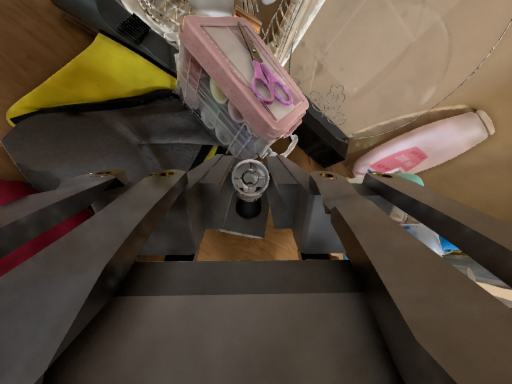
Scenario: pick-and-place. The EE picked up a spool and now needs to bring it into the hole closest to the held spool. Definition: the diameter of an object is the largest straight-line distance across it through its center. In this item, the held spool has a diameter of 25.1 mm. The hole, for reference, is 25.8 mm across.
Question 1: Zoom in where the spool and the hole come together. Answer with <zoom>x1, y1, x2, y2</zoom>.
<zoom>200, 130, 300, 230</zoom>
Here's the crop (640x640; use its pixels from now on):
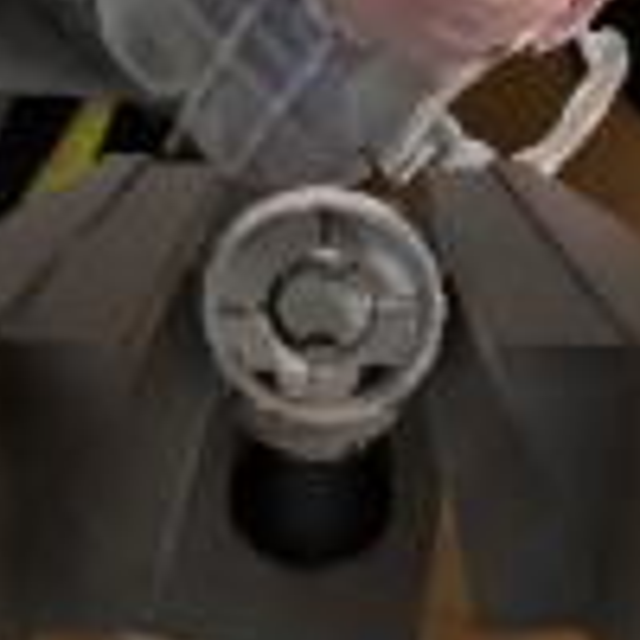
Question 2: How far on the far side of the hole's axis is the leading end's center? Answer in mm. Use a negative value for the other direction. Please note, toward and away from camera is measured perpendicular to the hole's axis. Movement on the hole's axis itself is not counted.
+11.8
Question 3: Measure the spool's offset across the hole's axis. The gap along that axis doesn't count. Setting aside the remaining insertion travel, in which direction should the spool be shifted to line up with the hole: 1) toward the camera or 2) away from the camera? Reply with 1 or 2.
1
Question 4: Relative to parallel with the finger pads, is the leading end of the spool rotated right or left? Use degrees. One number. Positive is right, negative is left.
-1
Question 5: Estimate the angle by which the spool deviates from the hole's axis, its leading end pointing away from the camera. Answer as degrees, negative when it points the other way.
+10
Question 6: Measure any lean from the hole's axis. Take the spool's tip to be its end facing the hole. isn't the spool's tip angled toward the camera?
no
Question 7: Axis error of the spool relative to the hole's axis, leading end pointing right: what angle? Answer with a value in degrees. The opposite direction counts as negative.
0
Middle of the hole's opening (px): x=310, y=478
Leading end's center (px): x=318, y=365
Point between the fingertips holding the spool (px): x=320, y=260
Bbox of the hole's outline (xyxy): [220, 393, 400, 568]
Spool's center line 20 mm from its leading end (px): x=320, y=332
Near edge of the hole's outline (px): x=309, y=568
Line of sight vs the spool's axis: 11°
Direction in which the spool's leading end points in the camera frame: [-0.05, 0.15, 0.99]
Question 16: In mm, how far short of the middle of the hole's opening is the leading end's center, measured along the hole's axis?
Hard to tell from nearly end-on: probably 7 to 22 mm. A look from the side would settle it.
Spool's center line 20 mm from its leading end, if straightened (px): x=319, y=304
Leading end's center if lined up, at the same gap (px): x=310, y=451
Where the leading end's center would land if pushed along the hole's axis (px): x=317, y=400
